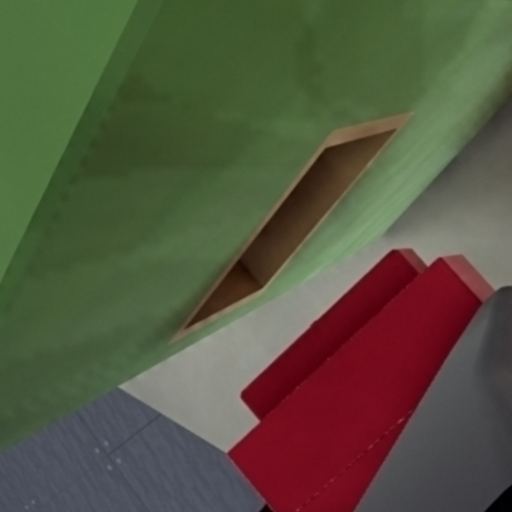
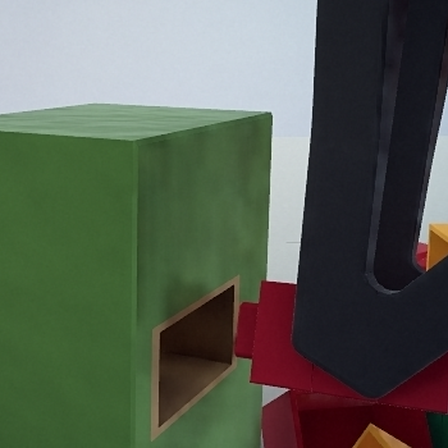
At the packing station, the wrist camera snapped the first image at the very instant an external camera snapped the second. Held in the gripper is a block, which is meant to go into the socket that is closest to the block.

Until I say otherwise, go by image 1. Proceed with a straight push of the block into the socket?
Not yet. Tilt the block's rear end 2.1° away from the camera, pivoting on its leading end. Turn it 20.2° counterclockwise, as seen from its rear end. Move the block 3.7 mm right and 3.9 mm away from the camera. Then guide it straight in.
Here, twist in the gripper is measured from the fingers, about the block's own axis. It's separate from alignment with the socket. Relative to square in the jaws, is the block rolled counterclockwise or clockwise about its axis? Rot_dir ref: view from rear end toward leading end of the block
clockwise
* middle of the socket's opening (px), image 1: [288, 231]
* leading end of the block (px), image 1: [324, 319]
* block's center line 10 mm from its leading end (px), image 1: [382, 385]
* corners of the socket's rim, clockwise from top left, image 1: [325, 147], [397, 128], [263, 288], [182, 330]
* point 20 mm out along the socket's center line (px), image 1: [398, 353]
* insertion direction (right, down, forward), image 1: [-0.67, -0.74, 0.06]
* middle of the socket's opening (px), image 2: [199, 350]
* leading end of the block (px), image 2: [259, 332]
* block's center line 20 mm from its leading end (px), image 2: [378, 348]
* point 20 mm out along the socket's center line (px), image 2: [308, 370]
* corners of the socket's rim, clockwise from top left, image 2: [159, 332], [234, 283], [232, 364], [158, 428]
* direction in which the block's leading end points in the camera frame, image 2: [-0.89, -0.05, 0.45]
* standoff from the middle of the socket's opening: 11.4 mm
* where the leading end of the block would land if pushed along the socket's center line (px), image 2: [198, 322]
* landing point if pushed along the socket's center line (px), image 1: [259, 245]
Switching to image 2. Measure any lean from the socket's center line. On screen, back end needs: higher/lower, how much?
Lower, 2.2°
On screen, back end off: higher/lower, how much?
Higher, 2.2°
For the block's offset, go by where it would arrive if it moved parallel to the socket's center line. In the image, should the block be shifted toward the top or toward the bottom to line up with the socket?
Toward the bottom
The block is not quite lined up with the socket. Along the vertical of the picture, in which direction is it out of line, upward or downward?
Upward
